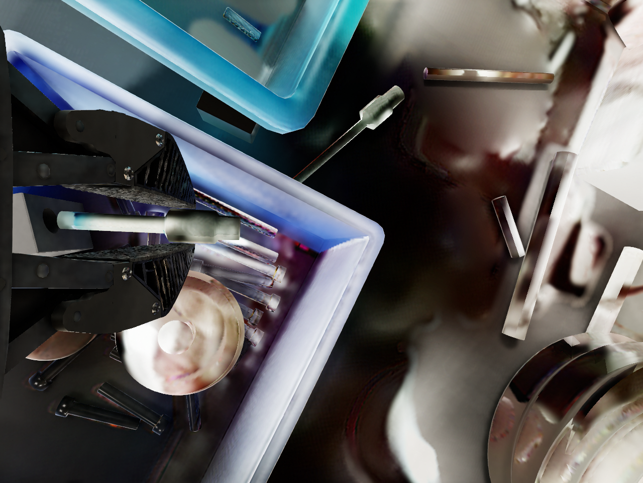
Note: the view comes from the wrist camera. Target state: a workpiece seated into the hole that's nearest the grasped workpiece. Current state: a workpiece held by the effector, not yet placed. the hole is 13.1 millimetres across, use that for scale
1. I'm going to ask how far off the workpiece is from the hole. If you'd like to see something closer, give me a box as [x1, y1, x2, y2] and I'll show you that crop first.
[10, 160, 130, 280]
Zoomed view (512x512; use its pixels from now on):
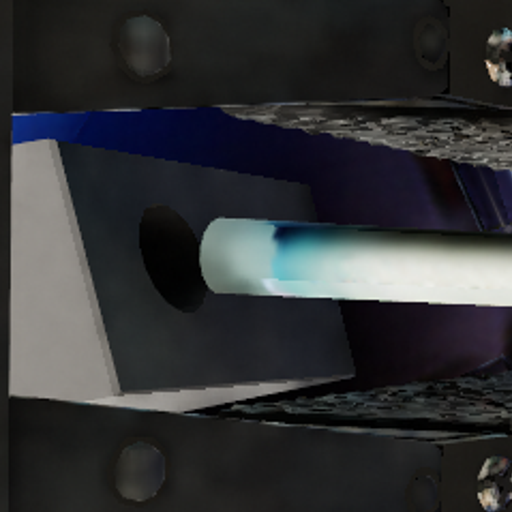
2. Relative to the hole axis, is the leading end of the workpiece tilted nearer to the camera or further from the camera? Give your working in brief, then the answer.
If it were straight, the workpiece would be seen about 65° from end-on
It's seen about 63° from end-on
Its back end leans 65 - 63 = 2° nearer to the camera, so its leading end points further from the camera
=> further
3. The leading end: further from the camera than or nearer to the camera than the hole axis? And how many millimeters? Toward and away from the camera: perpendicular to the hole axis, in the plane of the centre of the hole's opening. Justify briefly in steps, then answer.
Leading end at [220, 255], hole at [174, 258]
Gap along the axis ≈ 6.0 mm
Pushed straight in, it lands at [165, 266]
Its miss has a component of 10.5 px nearer to the camera
Scale that way ≈ 4.58 px/mm
Offset = 10.5 / 4.58 = 2.3 mm
=> 2.3 mm nearer
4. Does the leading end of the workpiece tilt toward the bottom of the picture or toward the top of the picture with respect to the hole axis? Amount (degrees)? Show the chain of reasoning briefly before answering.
Leading end at [220, 255]
20 mm back along its center line: [403, 264]
If it were straight, that would be at [399, 221]
The difference has a component of 43.1 px toward the bottom of the picture
At about 8.48 px/mm, that's 43.1 / 8.48 = 5.1 mm
Its back end leans asin(5.1 / 20) = 15° that way, so its leading end points toward the top of the picture
=> 15 degrees up
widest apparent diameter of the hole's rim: 113 px
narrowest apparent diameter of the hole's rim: 58 px
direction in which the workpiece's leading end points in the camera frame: [-0.99, -0.04, -0.16]
